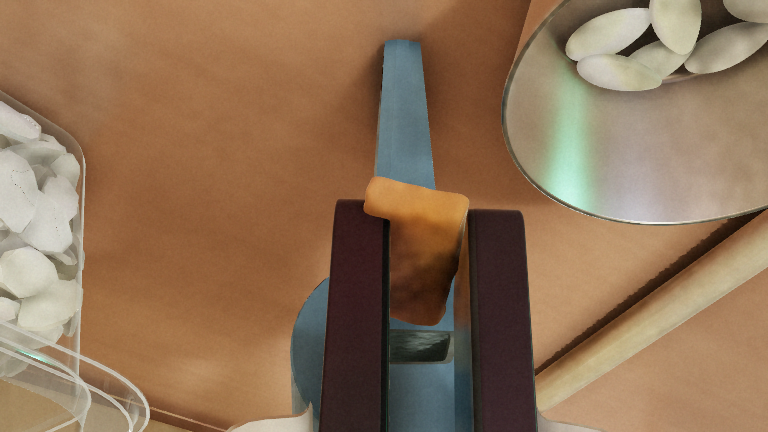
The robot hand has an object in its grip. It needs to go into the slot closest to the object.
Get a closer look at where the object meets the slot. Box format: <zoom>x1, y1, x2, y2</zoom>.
<zoom>250, 42, 640, 432</zoom>
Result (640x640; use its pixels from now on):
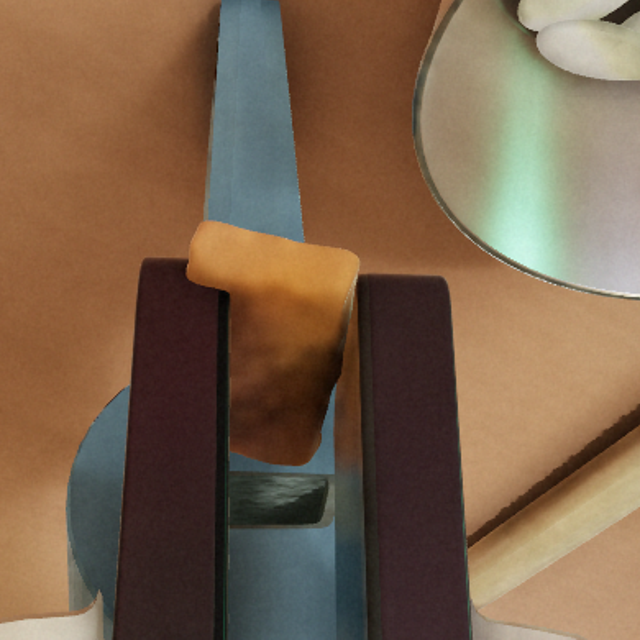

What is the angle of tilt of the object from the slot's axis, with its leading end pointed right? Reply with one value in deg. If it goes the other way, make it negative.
1

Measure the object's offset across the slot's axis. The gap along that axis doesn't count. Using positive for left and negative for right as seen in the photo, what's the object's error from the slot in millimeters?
+2 mm

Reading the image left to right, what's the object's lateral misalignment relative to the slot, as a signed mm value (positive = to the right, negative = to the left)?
-2 mm

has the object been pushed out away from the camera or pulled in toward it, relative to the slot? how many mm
pulled in toward the camera, 2 mm

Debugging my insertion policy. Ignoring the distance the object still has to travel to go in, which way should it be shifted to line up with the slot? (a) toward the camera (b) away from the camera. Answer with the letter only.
b

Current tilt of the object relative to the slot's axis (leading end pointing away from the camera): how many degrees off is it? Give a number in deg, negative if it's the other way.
4

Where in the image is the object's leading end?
(251, 445)

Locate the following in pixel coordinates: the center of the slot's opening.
(262, 500)

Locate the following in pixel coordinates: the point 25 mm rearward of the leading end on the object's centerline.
(269, 288)

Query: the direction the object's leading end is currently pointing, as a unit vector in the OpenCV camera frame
[-0.04, 0.55, 0.83]

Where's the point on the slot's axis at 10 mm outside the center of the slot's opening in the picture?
(271, 446)

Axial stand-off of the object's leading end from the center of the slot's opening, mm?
13 mm

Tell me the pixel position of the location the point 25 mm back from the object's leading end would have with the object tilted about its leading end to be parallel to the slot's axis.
(279, 269)

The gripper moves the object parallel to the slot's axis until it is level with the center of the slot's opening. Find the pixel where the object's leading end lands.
(240, 519)
